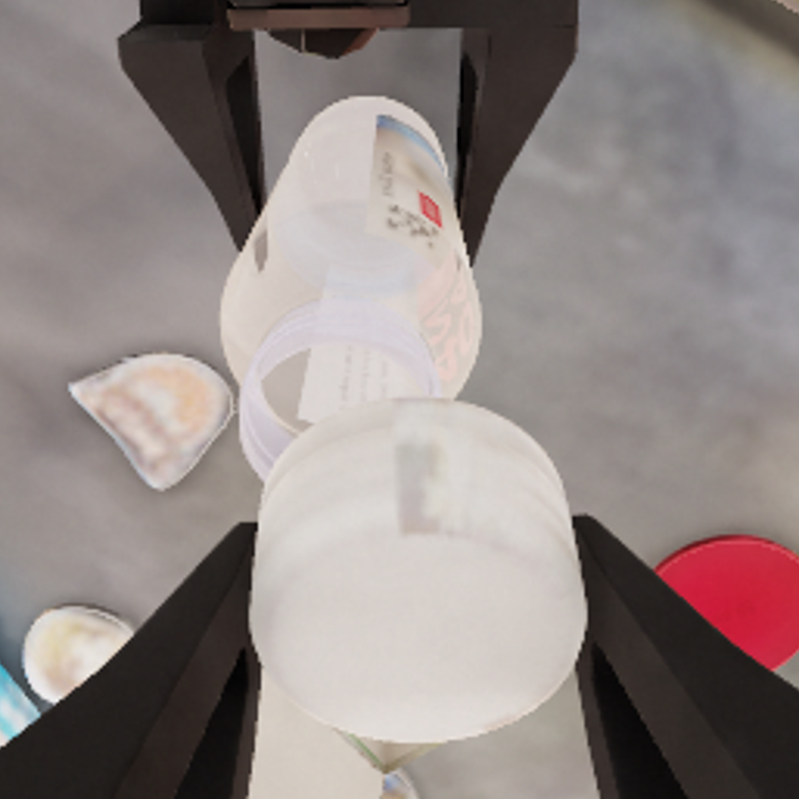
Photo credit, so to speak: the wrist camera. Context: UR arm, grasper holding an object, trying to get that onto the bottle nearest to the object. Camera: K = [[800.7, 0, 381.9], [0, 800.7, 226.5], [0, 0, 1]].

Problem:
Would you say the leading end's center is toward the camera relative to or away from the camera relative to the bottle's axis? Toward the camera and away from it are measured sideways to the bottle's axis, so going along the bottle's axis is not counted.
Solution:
Toward
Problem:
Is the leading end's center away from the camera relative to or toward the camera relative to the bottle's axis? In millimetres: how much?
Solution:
Toward, 4.1 mm
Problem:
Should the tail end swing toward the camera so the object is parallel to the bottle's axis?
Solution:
Yes
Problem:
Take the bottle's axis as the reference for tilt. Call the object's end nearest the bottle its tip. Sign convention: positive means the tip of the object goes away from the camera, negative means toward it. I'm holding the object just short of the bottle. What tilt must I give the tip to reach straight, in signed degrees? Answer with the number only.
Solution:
6.7
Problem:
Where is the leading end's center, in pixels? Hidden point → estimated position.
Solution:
(412, 513)
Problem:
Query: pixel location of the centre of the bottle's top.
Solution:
(339, 429)
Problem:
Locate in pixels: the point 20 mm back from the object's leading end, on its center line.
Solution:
(418, 641)
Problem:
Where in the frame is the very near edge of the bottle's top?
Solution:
(341, 337)
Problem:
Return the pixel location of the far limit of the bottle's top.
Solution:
(336, 514)
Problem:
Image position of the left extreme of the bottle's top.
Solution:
(237, 425)
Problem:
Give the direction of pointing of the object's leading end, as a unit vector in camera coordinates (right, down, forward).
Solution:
[0.00, -0.42, 0.91]
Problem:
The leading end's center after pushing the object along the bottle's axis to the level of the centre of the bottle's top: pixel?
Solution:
(409, 411)
